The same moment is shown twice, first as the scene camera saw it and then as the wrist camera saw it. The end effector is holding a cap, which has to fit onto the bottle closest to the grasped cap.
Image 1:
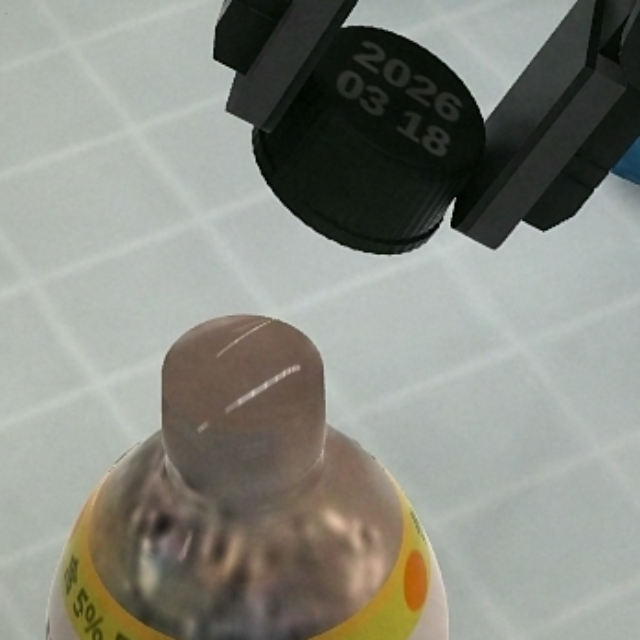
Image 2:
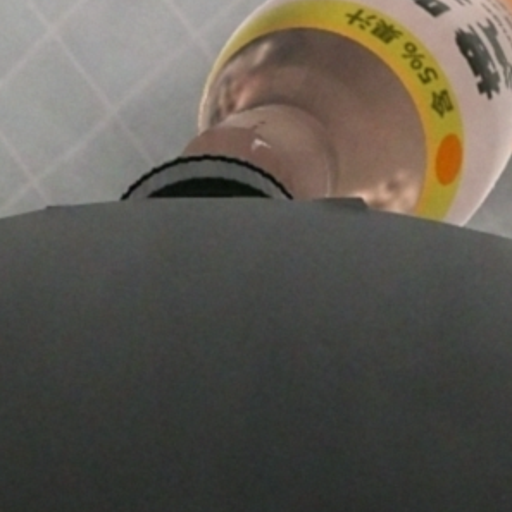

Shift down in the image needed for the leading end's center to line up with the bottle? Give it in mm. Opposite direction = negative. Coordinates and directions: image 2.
3.4
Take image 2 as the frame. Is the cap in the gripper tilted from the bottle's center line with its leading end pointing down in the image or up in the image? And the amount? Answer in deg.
Down, 5°
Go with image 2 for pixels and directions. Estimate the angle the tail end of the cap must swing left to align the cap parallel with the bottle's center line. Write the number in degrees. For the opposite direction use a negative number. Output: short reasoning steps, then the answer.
Leading end at [207, 255]
10 mm back along its center line: [207, 272]
If it were straight, that would be at [174, 277]
The difference has a component of 29.4 px right
At about 6.51 px/mm, that's 29.4 / 6.51 = 4.5 mm
Its tail end leans asin(4.5 / 10) = 27° that way, so its leading end points left
Answer: 27
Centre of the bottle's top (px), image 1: [242, 372]
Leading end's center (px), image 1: [346, 173]
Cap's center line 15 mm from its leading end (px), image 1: [395, 104]
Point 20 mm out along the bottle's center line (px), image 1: [239, 280]
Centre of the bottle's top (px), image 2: [235, 192]
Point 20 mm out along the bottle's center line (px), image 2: [183, 223]
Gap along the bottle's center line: 41.4 mm
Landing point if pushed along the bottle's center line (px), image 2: [313, 183]
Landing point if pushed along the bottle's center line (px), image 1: [345, 371]
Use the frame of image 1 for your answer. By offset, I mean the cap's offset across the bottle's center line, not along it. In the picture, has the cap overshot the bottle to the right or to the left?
It has overshot to the right.
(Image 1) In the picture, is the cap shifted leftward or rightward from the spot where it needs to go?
It's shifted rightward.
